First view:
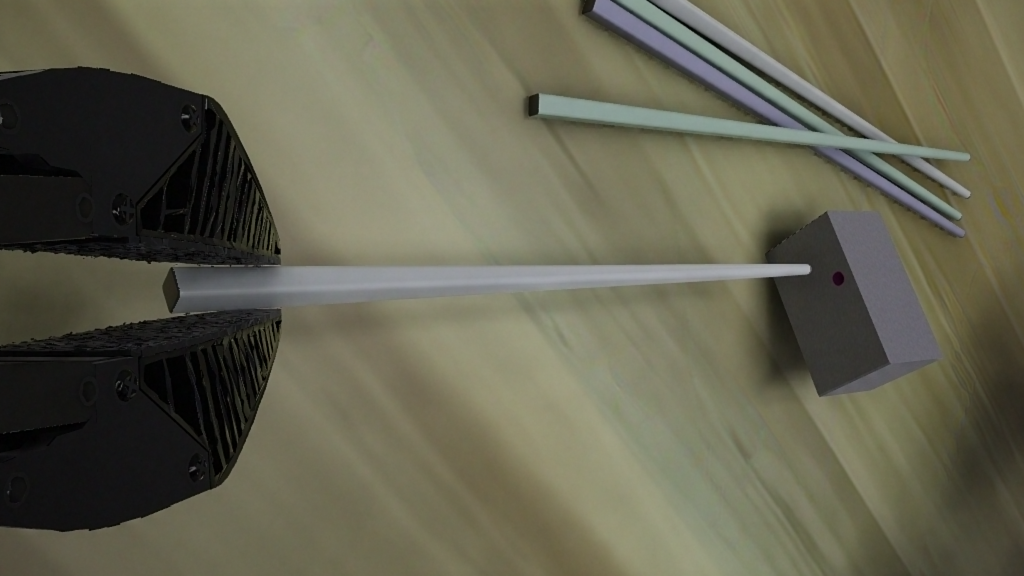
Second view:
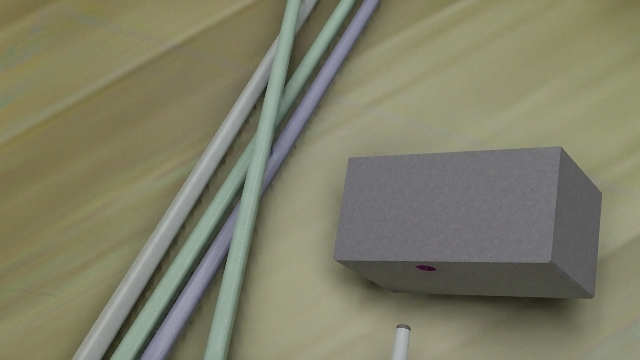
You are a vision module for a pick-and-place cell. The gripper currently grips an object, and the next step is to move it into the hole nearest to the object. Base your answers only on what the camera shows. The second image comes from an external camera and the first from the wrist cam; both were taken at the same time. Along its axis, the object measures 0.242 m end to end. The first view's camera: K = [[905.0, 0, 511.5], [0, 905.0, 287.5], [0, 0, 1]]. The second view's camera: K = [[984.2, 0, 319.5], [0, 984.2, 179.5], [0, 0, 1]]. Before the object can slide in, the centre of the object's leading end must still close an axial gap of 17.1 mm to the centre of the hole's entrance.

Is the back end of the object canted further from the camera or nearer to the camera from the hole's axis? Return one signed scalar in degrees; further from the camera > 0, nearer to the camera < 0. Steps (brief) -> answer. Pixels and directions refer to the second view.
If it were straight, the object would be seen about 80° from end-on
It's seen about 69° from end-on
Its back end leans 80 - 69 = 11° nearer to the camera, so its leading end points further from the camera
Answer: -11
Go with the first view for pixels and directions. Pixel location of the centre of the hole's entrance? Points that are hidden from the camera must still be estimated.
x=838, y=278
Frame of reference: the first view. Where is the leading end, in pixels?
x=807, y=269
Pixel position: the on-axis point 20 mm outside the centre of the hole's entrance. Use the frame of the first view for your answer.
x=802, y=280
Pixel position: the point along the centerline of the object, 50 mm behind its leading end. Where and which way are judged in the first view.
x=728, y=271
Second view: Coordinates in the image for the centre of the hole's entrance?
x=426, y=268
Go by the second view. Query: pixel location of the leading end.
x=403, y=326
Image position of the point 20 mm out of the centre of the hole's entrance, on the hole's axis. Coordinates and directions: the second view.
x=416, y=338
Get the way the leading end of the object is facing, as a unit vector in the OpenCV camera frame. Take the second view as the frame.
[0.17, -0.86, 0.47]
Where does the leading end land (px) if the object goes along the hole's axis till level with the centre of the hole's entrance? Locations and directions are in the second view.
x=411, y=266
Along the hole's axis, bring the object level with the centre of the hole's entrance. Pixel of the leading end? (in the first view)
x=837, y=268
